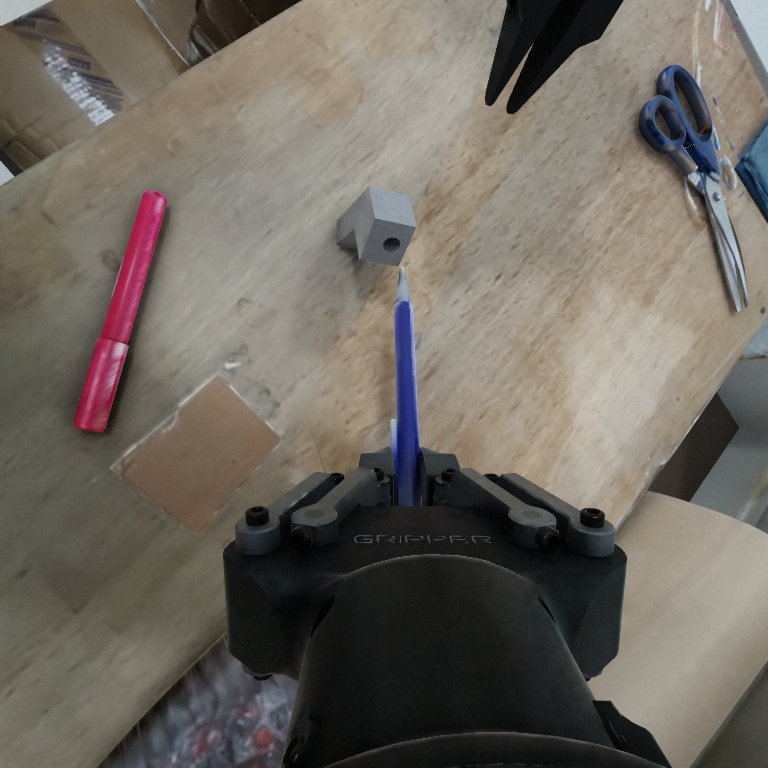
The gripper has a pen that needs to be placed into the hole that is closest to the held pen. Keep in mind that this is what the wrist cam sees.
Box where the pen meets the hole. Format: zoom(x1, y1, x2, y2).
zoom(320, 200, 460, 340)
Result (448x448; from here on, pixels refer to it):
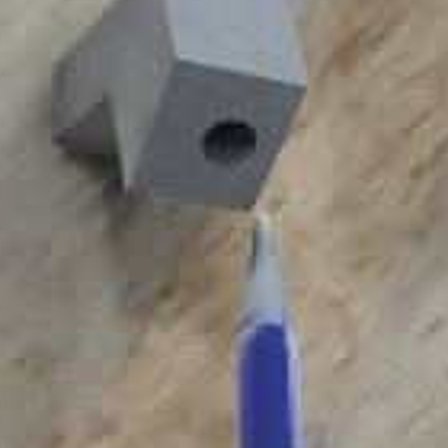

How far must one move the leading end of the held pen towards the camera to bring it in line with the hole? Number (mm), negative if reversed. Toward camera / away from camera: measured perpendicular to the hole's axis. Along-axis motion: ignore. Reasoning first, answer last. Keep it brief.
Leading end at (262, 216), hole at (229, 142)
Gap along the axis ≈ 25.3 mm
Pushed straight in, it lands at (240, 117)
Its miss has a component of 22.3 px towards the camera
Scale that way ≈ 4.68 px/mm
Offset = 22.3 / 4.68 = 4.8 mm
Answer: -4.8

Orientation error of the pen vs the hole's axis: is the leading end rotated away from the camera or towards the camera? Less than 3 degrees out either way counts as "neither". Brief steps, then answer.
If it were straight, the pen would be seen about 42° from end-on
It's seen about 52° from end-on
Its rear end leans 52 - 42 = 10° away from the camera, so its leading end points towards the camera
Answer: towards

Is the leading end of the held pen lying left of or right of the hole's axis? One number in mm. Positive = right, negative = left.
2.7

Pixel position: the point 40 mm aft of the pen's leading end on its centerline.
(270, 431)

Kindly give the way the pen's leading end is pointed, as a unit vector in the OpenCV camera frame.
[-0.01, -0.91, 0.42]

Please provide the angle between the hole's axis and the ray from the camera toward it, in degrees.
39 degrees
